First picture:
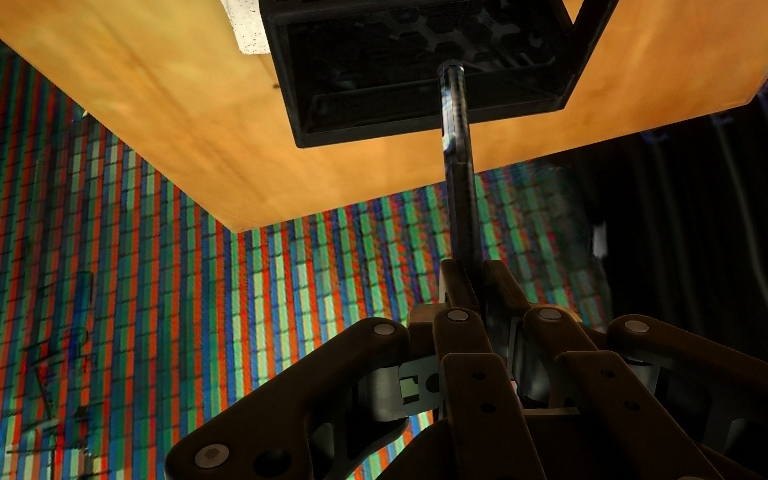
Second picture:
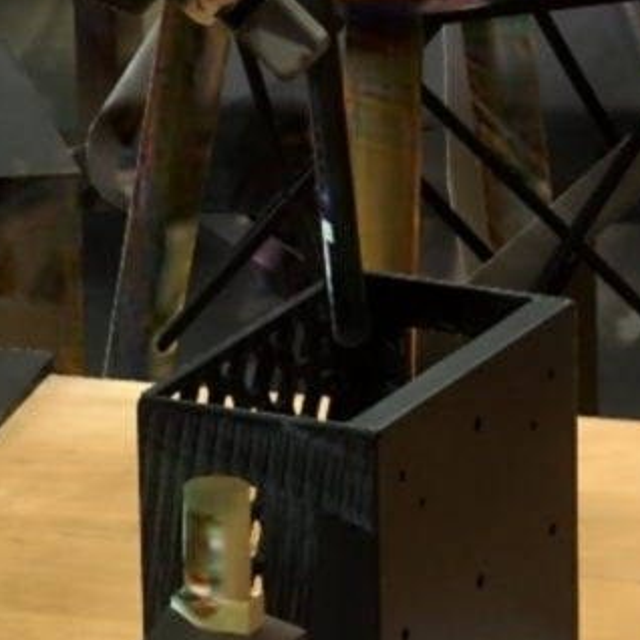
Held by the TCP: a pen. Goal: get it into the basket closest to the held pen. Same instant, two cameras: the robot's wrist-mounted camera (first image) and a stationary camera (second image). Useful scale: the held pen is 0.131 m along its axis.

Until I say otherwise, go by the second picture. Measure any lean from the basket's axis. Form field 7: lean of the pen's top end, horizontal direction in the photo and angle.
Left, 4°
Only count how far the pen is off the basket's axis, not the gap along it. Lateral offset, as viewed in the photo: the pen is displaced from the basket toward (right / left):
Right
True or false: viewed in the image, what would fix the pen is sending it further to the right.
False
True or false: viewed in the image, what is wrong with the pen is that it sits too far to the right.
True
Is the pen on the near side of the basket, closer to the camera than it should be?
No
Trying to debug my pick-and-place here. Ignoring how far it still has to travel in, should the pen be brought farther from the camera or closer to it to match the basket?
Closer
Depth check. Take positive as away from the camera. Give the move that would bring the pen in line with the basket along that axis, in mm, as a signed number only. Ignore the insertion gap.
-3
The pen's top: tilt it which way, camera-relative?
Away from the camera.
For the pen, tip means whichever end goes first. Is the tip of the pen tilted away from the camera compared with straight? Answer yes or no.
yes
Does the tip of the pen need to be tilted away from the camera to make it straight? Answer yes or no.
no
